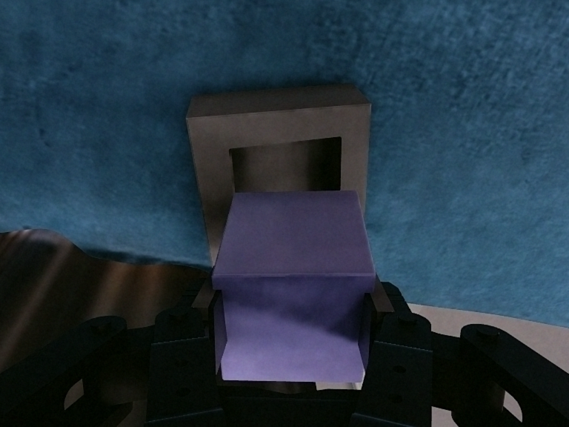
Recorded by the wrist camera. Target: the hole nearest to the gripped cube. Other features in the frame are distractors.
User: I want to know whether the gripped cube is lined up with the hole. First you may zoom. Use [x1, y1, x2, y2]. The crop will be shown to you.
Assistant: [140, 100, 430, 390]
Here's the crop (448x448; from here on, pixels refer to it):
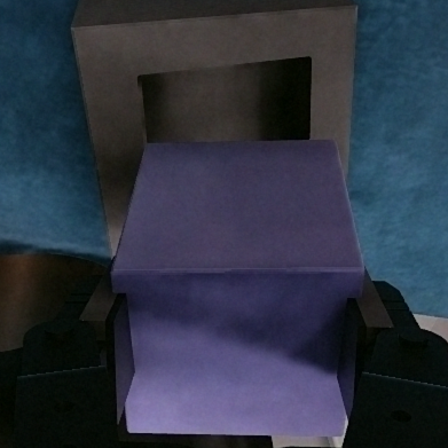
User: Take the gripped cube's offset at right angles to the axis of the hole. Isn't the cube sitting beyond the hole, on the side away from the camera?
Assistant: Yes
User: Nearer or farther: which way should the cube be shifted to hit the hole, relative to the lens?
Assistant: Nearer
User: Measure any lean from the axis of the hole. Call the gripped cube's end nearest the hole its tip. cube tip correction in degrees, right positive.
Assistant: -8.0
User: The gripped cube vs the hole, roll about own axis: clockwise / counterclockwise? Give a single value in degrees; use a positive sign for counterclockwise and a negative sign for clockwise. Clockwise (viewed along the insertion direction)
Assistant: -1.8
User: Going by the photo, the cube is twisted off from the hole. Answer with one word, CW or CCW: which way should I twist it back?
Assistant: CCW
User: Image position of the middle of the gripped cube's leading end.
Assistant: (238, 218)
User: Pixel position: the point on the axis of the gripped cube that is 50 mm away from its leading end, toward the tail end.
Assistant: (234, 353)
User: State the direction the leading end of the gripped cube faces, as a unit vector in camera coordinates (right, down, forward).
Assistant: [0.04, -0.53, 0.84]
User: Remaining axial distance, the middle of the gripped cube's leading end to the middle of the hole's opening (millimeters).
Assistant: 33.0 mm
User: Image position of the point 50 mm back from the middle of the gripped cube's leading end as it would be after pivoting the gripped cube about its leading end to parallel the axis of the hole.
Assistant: (265, 349)
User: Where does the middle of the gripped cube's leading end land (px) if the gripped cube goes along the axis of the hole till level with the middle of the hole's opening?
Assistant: (225, 160)
